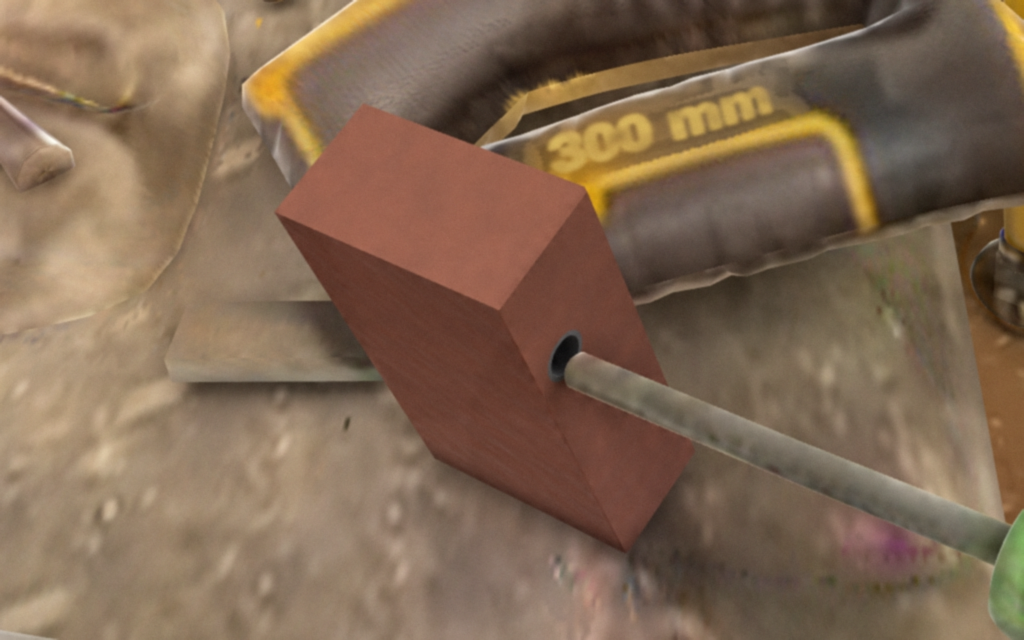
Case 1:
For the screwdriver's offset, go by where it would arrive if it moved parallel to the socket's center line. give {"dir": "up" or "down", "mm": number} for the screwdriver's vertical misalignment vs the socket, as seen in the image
{"dir": "down", "mm": 1}
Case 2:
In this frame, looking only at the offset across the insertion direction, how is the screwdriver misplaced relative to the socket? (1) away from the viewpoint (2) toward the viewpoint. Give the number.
2
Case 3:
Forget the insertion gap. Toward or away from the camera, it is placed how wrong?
Too much toward the camera
